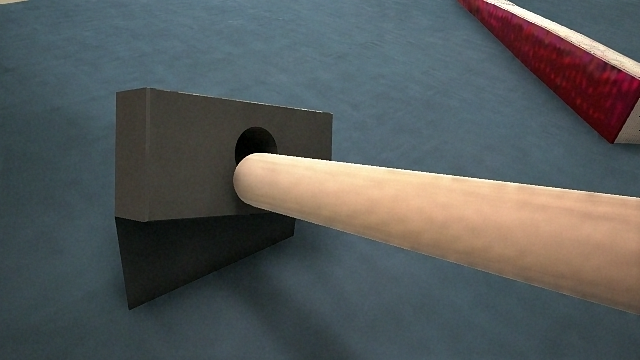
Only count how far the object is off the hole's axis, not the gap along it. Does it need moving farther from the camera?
Yes.
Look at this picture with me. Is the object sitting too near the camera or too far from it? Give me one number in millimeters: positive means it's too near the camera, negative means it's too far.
+3 mm
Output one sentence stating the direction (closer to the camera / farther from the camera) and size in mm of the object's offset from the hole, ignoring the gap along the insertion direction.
The object is 3 mm closer to the camera.
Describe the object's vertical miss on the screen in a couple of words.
Too far down
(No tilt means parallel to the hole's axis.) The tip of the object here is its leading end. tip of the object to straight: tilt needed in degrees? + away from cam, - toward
-10°
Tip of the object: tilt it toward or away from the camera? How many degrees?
Toward, 10°
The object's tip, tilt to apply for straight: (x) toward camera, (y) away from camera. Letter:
x
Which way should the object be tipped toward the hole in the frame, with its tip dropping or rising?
dropping
